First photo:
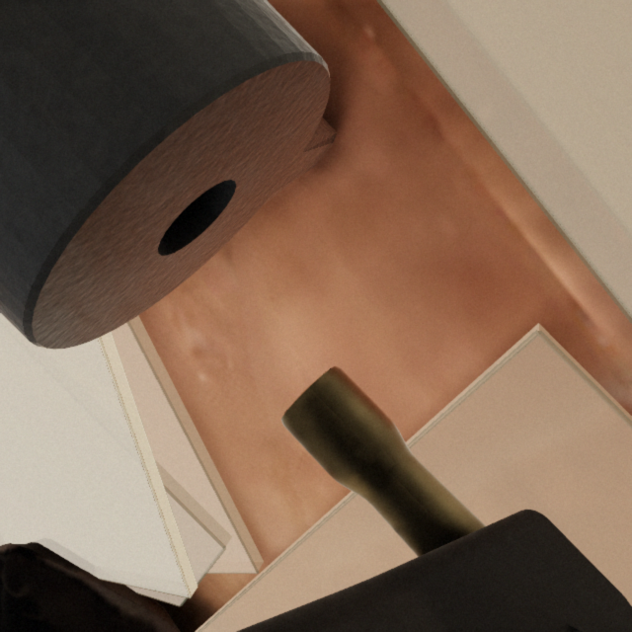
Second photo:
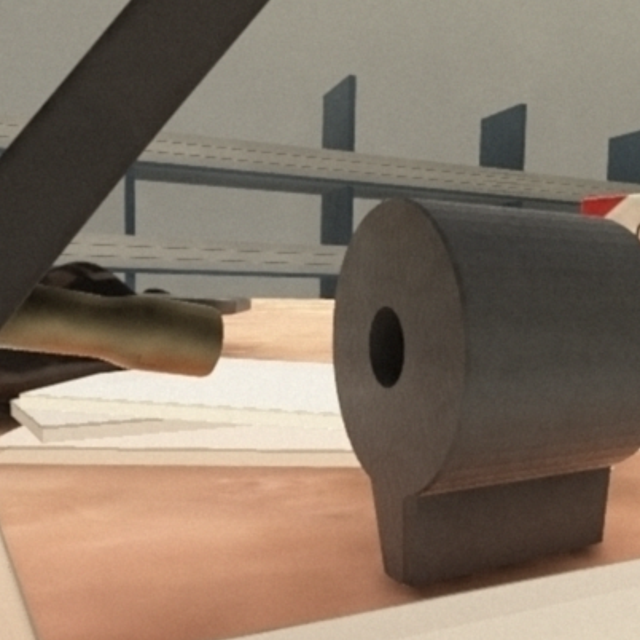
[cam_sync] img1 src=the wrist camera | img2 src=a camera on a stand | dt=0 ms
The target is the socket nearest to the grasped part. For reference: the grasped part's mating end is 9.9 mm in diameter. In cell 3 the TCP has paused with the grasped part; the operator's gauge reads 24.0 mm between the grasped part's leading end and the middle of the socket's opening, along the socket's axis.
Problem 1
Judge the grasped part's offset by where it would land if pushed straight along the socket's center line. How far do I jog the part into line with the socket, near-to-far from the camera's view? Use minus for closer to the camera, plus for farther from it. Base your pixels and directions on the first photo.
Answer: -3.3 mm
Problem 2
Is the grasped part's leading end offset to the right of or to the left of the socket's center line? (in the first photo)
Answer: Left
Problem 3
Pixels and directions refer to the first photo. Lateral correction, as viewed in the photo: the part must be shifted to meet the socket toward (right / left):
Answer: Right
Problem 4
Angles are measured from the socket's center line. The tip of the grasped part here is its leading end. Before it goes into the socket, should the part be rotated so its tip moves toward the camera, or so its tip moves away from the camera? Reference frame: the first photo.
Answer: It should be rotated so its tip moves toward the camera.
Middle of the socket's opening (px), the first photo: [198, 218]
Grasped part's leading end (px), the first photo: [307, 391]
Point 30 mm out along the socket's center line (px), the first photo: [375, 399]
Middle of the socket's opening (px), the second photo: [385, 347]
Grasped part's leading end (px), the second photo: [212, 343]
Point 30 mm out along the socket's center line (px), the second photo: [173, 353]
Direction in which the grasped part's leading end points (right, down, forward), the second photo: [0.77, 0.15, 0.62]
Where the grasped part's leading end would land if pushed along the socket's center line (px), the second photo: [368, 339]
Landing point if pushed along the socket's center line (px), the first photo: [171, 253]
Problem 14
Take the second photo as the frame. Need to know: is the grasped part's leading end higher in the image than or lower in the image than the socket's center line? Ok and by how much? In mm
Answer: 1.3 mm higher
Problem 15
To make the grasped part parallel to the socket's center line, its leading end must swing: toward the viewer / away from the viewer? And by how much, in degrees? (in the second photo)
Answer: 9° toward
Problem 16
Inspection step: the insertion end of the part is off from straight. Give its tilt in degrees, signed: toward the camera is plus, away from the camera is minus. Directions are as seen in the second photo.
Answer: -9°
